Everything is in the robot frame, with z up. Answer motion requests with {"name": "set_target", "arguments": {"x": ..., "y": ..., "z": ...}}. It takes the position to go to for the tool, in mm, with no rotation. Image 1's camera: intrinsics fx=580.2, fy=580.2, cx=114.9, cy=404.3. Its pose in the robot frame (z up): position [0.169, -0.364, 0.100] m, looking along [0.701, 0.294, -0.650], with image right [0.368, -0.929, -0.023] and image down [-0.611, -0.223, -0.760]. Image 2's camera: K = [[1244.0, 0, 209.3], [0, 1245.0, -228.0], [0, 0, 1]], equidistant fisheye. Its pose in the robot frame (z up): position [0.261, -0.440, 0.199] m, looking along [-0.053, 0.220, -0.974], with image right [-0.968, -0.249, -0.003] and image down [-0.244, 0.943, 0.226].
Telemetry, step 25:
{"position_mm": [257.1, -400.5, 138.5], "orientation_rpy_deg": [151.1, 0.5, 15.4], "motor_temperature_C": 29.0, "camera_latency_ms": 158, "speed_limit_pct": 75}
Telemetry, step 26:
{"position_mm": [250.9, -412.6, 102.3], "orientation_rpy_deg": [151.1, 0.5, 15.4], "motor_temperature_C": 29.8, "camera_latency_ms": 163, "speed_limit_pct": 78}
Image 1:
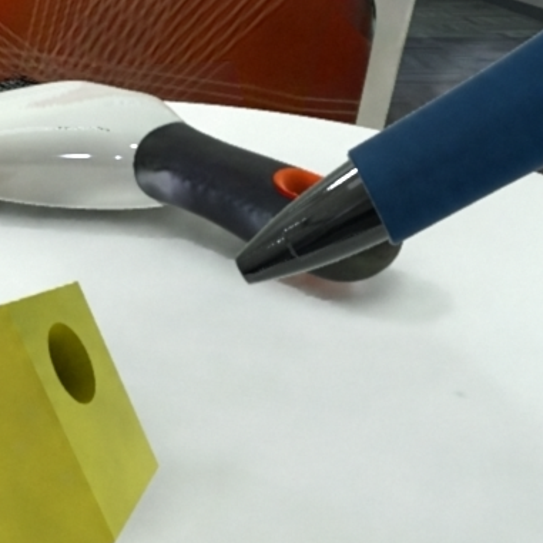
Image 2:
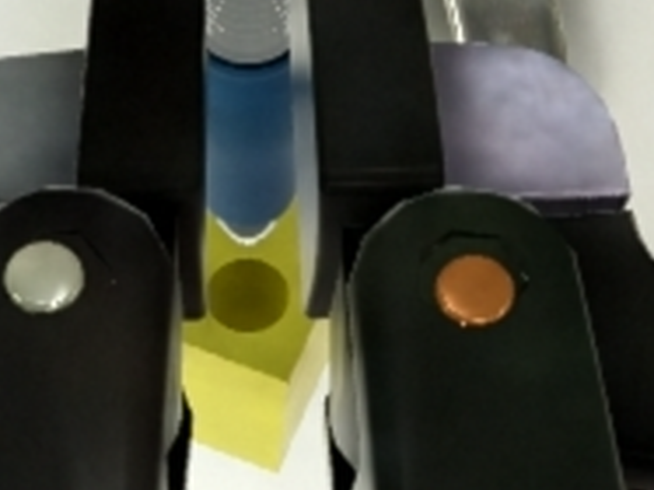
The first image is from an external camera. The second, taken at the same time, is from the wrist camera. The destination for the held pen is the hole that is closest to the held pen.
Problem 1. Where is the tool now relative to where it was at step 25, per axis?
[-6.2, -12.1, -36.2]
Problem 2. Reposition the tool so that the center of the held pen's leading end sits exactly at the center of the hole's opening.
{"name": "set_target", "arguments": {"x": 244.8, "y": -391.7, "z": 87.5}}
